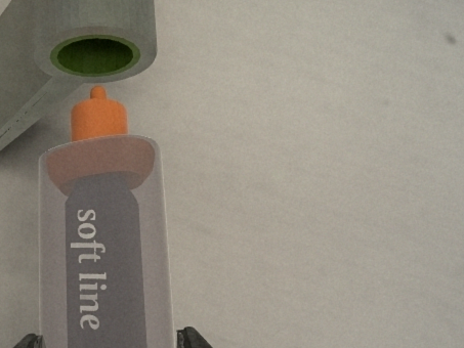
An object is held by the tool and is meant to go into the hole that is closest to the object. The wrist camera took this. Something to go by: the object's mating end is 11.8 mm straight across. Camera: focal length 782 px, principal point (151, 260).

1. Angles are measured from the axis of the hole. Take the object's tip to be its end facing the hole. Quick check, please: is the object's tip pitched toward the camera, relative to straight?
No
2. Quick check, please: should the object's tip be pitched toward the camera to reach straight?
Yes
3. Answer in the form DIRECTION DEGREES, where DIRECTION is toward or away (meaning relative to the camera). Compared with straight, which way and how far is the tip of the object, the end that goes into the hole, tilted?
away 11
